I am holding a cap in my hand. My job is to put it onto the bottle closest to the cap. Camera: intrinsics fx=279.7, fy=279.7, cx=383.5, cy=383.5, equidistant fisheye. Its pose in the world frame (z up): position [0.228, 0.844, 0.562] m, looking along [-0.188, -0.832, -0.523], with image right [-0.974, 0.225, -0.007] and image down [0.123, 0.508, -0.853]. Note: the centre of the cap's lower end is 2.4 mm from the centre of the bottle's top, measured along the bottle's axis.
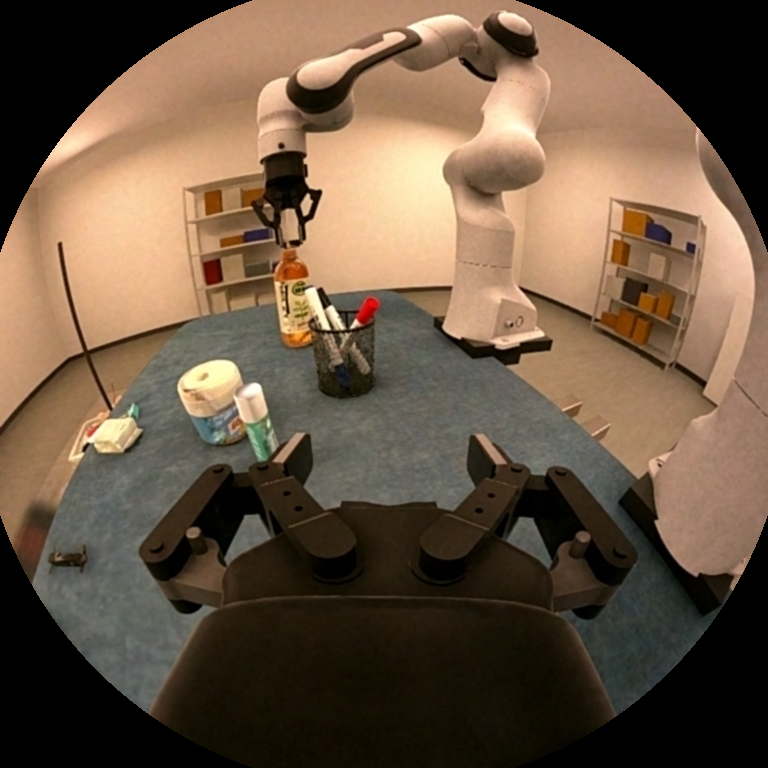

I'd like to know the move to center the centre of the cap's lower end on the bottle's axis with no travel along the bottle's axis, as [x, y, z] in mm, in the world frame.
[4.8, 12.8, 0.0]
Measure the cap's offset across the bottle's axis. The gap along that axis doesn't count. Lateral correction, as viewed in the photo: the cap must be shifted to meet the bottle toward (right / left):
Left
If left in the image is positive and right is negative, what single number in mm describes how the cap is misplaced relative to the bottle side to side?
-6.0 mm
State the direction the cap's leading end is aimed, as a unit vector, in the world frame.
[-0.08, 0.10, -0.99]
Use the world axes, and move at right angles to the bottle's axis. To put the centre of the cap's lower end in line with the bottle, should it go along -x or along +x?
+x
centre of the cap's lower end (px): [292, 248]
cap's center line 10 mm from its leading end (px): [291, 243]
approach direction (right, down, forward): [0.01, 0.85, 0.52]
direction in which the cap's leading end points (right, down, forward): [0.10, 0.89, 0.45]
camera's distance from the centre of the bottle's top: 53.5 cm
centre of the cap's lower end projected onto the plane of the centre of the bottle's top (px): [292, 249]
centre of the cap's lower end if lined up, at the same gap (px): [289, 248]
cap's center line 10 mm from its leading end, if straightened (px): [291, 242]
